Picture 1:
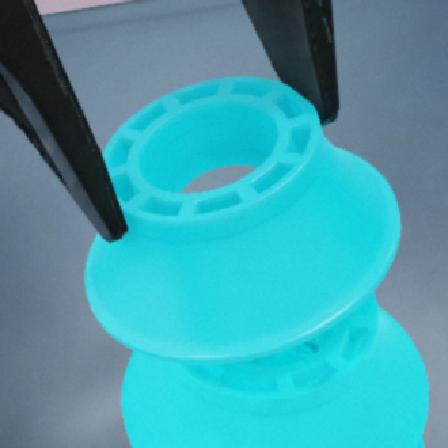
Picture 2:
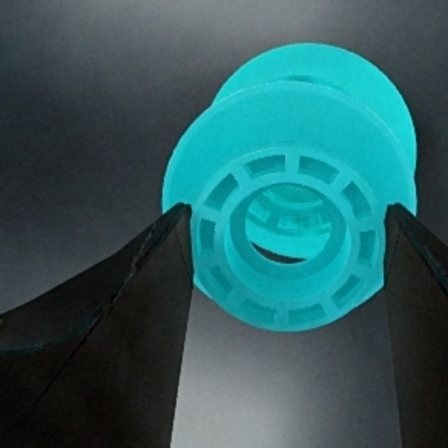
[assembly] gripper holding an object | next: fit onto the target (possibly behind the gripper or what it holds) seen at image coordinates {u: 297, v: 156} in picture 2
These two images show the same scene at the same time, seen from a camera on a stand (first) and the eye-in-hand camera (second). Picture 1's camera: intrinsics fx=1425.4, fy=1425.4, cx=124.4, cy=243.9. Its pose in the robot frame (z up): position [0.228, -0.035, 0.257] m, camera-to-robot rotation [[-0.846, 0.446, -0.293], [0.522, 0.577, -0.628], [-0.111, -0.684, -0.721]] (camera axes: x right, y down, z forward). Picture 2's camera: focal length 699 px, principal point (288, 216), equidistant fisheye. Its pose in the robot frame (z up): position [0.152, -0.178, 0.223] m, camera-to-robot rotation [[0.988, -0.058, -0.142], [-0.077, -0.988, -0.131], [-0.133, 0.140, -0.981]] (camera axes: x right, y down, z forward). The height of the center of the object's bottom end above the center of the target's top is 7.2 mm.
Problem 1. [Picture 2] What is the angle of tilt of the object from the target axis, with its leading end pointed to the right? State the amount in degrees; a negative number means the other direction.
-6

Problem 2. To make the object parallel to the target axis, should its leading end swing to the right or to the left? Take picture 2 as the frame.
Right

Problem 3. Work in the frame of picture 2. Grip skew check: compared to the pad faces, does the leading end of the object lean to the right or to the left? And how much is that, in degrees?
0°

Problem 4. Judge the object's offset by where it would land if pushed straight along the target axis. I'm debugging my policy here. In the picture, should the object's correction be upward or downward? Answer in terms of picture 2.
Upward

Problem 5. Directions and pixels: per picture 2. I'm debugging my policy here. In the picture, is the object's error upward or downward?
Downward

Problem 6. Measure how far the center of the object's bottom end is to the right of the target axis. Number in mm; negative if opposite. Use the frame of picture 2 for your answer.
-1.2

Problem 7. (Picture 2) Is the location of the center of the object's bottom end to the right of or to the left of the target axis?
Left

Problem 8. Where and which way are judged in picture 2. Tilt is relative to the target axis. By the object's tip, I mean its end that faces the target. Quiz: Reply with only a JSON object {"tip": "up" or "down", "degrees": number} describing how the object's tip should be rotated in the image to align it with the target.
{"tip": "down", "degrees": 10}
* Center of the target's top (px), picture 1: (268, 312)
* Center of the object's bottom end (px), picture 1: (239, 246)
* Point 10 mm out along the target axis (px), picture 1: (266, 277)
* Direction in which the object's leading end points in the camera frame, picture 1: [0.29, 0.73, 0.62]
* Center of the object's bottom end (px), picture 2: (289, 207)
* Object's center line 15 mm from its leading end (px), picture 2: (287, 227)
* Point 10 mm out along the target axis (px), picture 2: (292, 159)
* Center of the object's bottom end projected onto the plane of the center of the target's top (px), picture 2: (292, 204)
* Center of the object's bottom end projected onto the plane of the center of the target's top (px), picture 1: (241, 270)

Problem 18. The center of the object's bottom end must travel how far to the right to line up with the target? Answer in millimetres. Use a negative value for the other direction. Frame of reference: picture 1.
4.6

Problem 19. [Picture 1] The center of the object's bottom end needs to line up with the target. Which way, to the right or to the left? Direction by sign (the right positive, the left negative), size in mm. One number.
4.6
